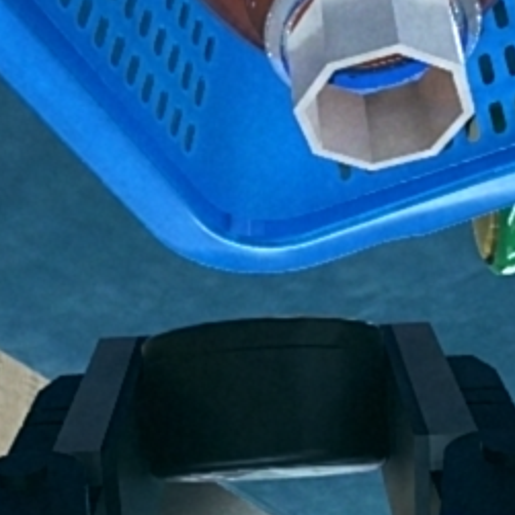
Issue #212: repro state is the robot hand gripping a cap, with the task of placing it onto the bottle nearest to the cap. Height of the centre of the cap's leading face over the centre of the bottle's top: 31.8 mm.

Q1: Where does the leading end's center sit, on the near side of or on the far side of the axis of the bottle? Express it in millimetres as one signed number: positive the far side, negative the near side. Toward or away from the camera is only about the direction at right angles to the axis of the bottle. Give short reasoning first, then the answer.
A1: Leading end at (262, 338), bottle at (384, 111)
Gap along the axis ≈ 31.8 mm
Pushed straight on, it lands at (251, 149)
Its miss has a component of 23.0 px to the far side
Scale that way ≈ 4.74 px/mm
Offset = 23.0 / 4.74 = 4.9 mm
So: 4.9
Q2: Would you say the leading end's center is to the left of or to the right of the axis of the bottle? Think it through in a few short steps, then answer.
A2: Leading end at (262, 338), bottle at (384, 111)
Gap along the axis ≈ 31.8 mm
Pushed straight on, it lands at (251, 149)
Its miss has a component of 136.1 px left
Scale that way ≈ 7.1 px/mm
Offset = 136.1 / 7.1 = 19.2 mm
So: Left
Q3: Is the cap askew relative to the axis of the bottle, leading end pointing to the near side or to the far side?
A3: Near side
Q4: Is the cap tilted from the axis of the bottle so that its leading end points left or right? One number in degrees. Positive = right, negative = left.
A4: 2
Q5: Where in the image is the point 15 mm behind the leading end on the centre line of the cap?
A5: (269, 457)
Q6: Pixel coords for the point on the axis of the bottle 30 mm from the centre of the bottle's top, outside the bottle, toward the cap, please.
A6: (411, 290)
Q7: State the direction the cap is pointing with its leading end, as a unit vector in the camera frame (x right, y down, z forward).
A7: [-0.05, -0.97, 0.24]
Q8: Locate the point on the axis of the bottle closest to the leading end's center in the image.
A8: (413, 302)
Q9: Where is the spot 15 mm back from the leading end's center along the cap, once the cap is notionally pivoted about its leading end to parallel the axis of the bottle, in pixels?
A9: (268, 444)
